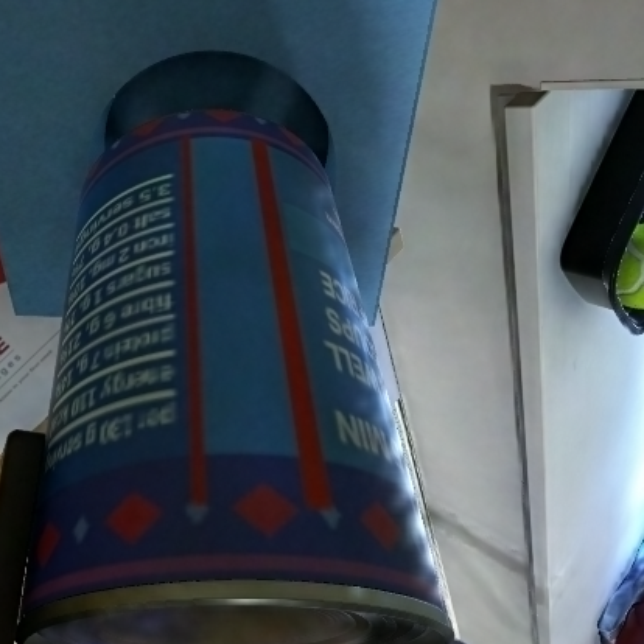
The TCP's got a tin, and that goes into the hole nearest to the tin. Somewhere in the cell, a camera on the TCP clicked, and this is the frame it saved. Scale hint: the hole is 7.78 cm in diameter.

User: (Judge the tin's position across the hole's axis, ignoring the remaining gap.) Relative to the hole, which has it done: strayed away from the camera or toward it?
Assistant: away
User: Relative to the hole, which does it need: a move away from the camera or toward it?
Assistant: toward
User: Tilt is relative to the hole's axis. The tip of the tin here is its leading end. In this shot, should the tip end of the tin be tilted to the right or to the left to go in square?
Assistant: It should be tilted to the right.
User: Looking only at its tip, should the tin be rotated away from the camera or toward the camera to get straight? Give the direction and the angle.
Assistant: Away from the camera, 14°
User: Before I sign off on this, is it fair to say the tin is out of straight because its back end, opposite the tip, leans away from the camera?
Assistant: Yes
